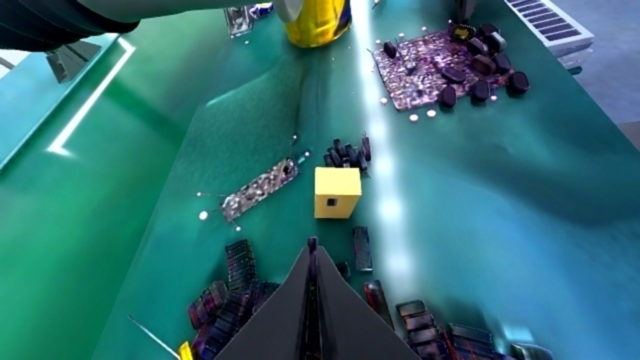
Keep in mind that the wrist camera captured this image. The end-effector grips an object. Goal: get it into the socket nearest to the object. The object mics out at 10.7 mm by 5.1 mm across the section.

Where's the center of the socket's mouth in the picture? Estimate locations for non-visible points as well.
(332, 202)

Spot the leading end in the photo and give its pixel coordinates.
(312, 237)

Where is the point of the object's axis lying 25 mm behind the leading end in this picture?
(313, 289)

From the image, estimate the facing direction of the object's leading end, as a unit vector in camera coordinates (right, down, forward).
[-0.02, -0.93, 0.37]

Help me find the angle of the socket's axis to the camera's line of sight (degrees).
68.3°

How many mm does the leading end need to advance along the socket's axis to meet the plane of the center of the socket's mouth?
20 mm

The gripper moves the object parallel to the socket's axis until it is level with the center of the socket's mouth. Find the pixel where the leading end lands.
(313, 201)

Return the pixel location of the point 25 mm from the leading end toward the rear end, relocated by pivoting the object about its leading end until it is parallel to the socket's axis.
(312, 289)

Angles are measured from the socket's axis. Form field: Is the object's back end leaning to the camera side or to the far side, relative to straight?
The back end leans 6.4° to the far side.

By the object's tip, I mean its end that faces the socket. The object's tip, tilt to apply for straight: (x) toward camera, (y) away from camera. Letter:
y

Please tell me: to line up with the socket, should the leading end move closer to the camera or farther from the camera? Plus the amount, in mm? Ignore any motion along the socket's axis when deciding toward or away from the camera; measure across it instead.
Farther, 1 mm

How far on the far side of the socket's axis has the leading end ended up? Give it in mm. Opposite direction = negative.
-1

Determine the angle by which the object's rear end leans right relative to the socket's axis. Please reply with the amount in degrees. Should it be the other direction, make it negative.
+0.8

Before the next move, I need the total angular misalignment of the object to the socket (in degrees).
6.5°
